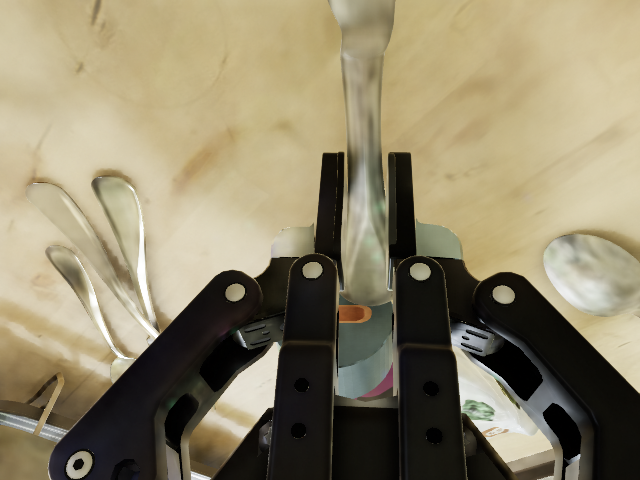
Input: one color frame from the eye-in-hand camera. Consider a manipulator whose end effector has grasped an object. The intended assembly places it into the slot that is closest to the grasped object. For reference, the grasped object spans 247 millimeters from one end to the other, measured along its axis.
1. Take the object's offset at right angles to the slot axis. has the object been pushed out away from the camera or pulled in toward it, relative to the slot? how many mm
pulled in toward the camera, 3 mm
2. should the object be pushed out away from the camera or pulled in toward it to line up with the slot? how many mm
pushed out away from the camera, 3 mm
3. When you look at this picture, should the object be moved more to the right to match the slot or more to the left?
left
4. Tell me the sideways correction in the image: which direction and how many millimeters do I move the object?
Left, 17 mm
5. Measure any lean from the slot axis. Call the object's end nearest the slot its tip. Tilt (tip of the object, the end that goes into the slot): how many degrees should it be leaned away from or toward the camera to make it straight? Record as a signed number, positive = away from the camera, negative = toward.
-5.8°
